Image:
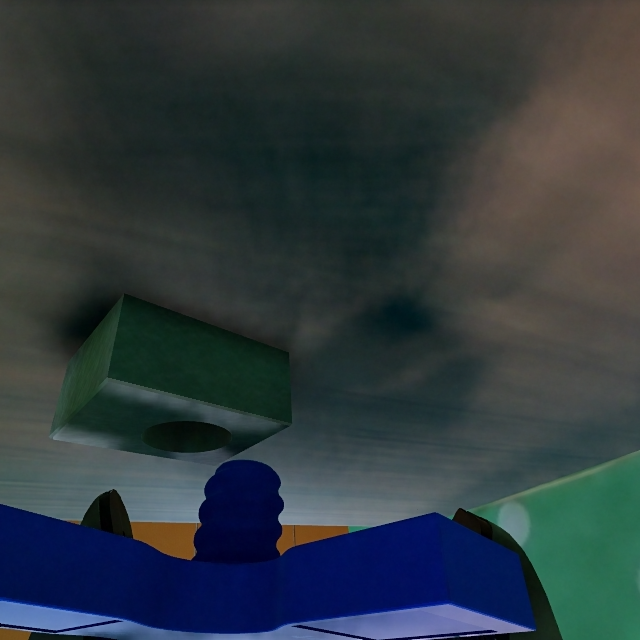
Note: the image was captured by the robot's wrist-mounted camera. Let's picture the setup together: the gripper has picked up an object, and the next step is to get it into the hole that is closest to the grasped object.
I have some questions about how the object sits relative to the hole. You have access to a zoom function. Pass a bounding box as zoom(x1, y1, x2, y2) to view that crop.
zoom(110, 350, 400, 640)
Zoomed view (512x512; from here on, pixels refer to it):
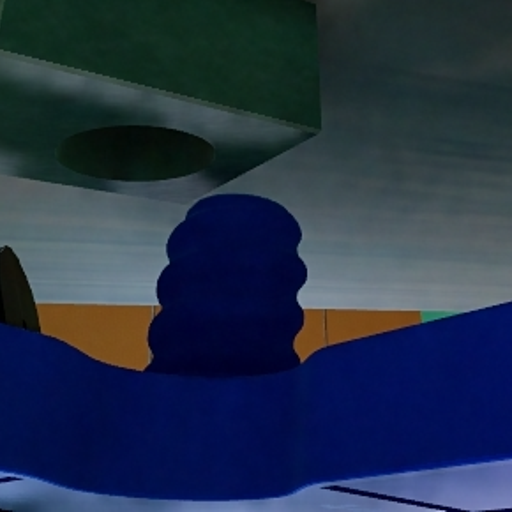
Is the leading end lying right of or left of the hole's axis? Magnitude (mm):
right, 16.3 mm
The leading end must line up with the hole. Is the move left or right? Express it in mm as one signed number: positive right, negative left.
-16.3
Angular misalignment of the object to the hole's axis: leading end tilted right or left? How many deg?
right, 6 degrees
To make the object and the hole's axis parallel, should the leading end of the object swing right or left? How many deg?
left, 6 degrees
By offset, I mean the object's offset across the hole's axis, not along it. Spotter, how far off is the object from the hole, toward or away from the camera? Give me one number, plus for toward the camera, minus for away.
-11.6 mm
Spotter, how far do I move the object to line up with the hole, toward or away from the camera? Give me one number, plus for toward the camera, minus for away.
+11.6 mm
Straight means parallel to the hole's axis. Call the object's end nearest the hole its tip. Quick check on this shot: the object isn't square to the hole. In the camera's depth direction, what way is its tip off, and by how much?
Away from the camera, 5°
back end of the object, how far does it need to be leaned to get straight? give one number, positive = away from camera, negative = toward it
+5°
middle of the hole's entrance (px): (137, 155)
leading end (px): (243, 214)
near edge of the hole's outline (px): (133, 125)
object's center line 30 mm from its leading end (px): (216, 429)
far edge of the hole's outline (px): (139, 181)
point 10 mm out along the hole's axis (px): (131, 224)
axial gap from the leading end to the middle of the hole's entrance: 5.4 mm
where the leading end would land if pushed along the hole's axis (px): (243, 181)
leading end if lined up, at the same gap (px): (133, 192)
